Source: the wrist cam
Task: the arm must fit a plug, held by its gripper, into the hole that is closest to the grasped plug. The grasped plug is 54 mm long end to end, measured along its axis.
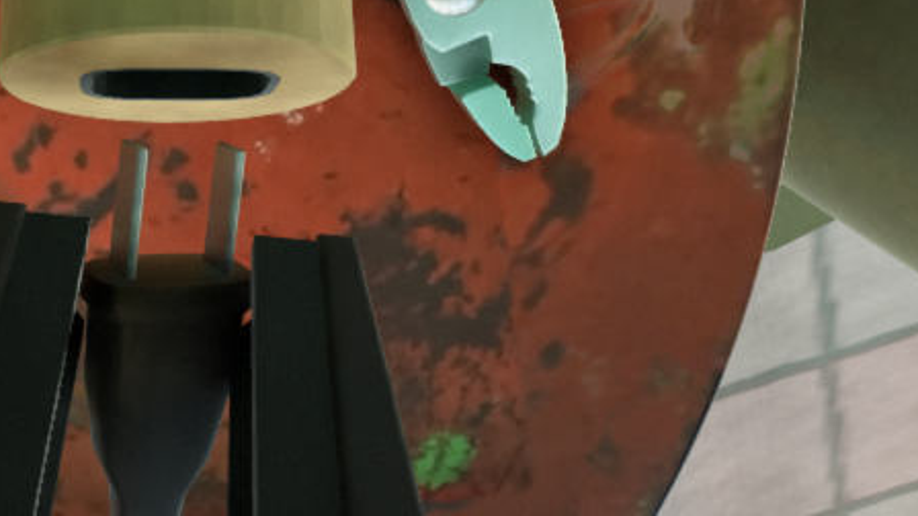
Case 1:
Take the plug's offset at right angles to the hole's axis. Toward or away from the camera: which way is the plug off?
Toward the camera

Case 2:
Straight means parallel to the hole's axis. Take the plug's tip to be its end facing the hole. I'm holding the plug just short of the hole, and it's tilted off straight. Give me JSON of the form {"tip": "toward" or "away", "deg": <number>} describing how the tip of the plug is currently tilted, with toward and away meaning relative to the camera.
{"tip": "toward", "deg": 20}

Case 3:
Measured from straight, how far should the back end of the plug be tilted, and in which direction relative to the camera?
20°, toward the camera

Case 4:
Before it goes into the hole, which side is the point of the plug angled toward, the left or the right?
It's angled toward the right.

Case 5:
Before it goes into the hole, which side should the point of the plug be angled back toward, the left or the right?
It should be angled back toward the left.
